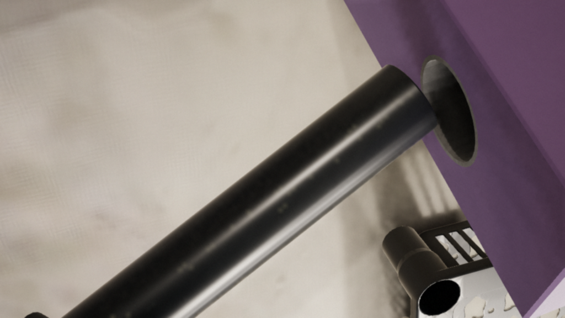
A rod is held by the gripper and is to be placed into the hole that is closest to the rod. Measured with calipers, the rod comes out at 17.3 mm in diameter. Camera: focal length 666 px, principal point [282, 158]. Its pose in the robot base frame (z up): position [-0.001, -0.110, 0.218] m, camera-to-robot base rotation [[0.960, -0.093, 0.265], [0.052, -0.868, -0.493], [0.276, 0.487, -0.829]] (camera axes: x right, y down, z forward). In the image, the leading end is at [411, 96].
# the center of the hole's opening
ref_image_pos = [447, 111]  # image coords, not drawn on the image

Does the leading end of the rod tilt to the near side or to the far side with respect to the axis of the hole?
near side
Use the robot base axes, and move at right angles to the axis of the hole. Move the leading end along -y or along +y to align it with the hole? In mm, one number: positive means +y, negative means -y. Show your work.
Move toward the bottom of the picture ≈ 5.8 mm, along [0.23, -0.81, 0.54]
Move to the far side ≈ -0.8 mm, along [0.15, -0.52, -0.84]
y: 5.8 × -0.81 + -0.8 × -0.52 = -4.3 mm
=> -4.3
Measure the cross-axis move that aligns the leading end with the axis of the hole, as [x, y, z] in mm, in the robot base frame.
[1.2, -4.2, 3.8]
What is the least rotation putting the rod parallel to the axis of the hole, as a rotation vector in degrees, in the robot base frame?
[2, -8, -17]
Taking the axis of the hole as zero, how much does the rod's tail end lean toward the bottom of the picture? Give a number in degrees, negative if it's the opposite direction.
19
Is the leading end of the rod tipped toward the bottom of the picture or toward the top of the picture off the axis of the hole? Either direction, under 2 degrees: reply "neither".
up
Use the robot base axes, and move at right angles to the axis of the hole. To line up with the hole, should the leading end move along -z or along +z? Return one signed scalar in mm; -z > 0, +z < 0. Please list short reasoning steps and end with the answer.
Move toward the bottom of the picture ≈ 5.8 mm, along [0.23, -0.81, 0.54]
Move to the far side ≈ -0.8 mm, along [0.15, -0.52, -0.84]
z: 5.8 × 0.54 + -0.8 × -0.84 = 3.8 mm
=> -3.8
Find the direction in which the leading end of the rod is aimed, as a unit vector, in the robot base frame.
[0.83, 0.54, -0.14]
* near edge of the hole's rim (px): [468, 105]
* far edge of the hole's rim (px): [429, 116]
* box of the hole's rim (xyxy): [422, 60, 475, 161]
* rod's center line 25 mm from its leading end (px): [321, 166]
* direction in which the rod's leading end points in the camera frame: [0.79, -0.61, 0.07]
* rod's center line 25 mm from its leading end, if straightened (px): [303, 132]
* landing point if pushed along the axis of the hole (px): [437, 86]
